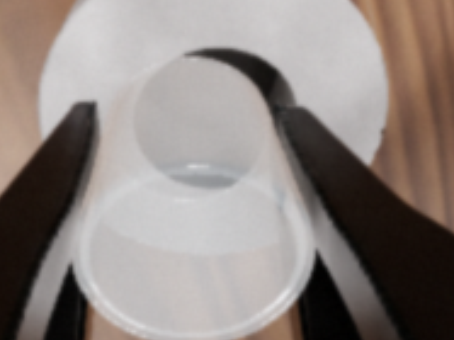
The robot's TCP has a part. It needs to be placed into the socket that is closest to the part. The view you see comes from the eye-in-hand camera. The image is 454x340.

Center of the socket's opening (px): (215, 122)
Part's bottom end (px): (188, 132)
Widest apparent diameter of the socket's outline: 165 px
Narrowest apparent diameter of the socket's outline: 139 px
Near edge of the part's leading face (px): (182, 56)
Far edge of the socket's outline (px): (220, 188)
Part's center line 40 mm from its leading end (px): (193, 257)
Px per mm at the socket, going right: 5.4
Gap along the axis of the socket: 0.0037 m
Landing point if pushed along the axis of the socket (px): (188, 122)
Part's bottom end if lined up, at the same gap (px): (217, 132)

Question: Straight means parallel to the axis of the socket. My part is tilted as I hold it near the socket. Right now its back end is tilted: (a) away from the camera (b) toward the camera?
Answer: b

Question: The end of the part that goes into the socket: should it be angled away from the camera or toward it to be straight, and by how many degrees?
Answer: Toward the camera, 6°
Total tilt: 6 degrees
